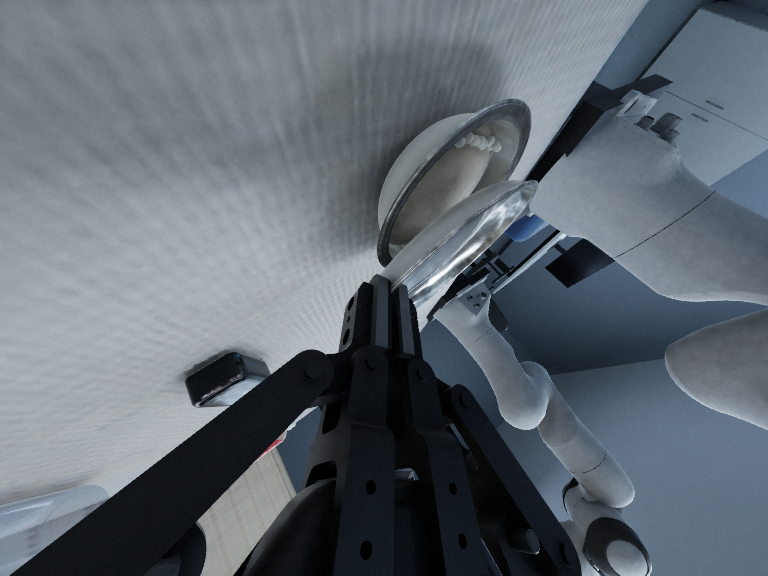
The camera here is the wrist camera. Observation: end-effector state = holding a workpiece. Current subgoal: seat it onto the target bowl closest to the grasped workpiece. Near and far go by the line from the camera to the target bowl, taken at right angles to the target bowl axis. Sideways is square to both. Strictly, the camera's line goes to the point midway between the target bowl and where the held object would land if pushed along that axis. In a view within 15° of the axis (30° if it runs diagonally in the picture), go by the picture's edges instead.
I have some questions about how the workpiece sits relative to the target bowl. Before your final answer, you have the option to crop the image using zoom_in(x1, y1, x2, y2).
zoom_in(170, 0, 620, 450)
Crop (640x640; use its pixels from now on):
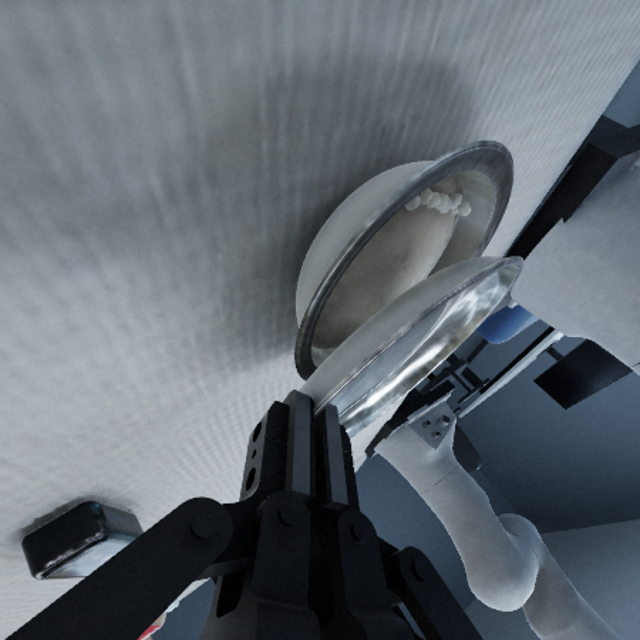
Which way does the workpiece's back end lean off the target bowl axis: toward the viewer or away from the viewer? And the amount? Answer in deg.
5° away
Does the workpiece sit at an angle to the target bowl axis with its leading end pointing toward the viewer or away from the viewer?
toward
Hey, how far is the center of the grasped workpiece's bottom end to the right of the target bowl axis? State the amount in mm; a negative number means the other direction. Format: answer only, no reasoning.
-35.1
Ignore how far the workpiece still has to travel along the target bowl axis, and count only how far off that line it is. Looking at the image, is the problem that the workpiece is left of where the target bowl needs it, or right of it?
It's left of it.
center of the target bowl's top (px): [402, 295]
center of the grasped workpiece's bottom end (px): [369, 365]
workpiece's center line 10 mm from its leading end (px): [382, 380]
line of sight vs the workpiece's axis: 77°
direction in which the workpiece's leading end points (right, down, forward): [-0.61, -0.75, 0.25]
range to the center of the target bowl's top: 19.4 cm
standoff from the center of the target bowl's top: 21.8 mm
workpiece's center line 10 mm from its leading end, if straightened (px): [382, 380]
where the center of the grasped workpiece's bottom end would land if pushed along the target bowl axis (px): [341, 335]
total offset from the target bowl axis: 40.5 mm
